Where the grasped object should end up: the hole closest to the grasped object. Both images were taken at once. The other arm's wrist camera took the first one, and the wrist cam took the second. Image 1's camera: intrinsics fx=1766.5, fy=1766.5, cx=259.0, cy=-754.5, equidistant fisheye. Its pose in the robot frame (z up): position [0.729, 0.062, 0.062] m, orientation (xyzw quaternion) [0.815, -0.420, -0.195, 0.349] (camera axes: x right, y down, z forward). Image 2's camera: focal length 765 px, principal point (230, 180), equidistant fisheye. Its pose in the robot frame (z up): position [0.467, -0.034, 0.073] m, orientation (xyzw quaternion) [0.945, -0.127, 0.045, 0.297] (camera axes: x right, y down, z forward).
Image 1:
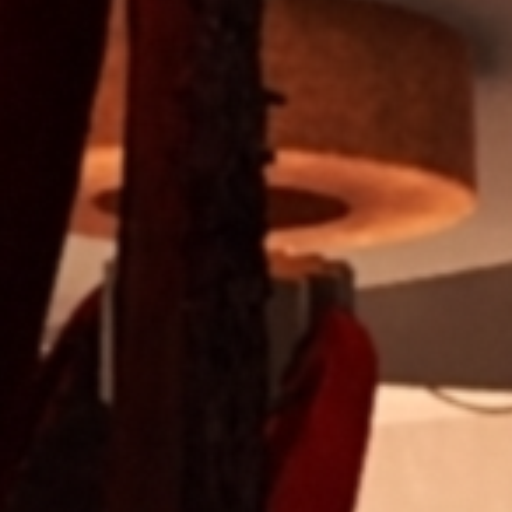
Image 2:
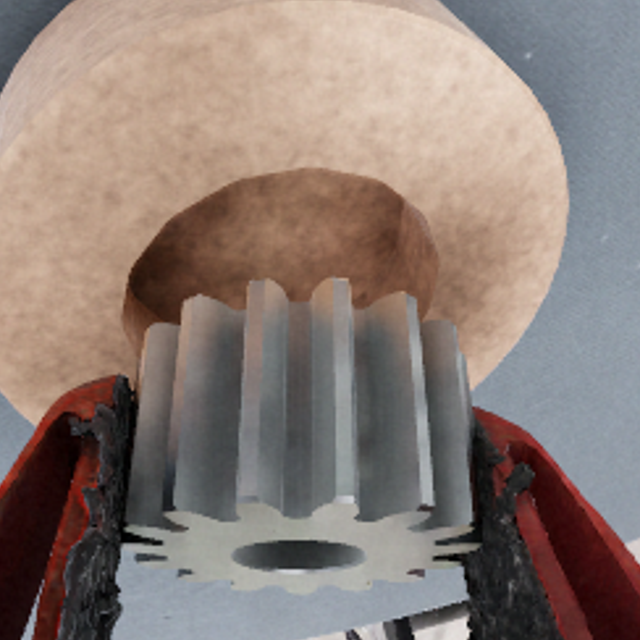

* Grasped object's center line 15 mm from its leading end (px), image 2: (300, 476)
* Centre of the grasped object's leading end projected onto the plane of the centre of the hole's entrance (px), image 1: (231, 210)
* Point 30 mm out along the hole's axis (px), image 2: (342, 486)
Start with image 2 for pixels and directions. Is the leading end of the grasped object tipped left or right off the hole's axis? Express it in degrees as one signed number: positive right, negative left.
+15
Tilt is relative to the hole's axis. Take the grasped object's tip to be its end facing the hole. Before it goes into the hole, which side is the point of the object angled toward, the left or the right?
It's angled toward the right.
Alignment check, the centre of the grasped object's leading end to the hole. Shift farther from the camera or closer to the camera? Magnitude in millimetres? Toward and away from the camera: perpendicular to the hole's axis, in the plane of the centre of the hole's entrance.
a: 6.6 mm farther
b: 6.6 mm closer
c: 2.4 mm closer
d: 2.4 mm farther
c
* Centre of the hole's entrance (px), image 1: (220, 208)
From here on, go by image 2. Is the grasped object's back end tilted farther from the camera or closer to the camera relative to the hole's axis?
Farther
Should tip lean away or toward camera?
away
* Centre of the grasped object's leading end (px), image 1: (229, 263)
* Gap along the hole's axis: 9.6 mm
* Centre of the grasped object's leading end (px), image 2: (301, 368)
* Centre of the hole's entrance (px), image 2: (285, 305)
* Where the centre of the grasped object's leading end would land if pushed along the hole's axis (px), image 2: (286, 318)
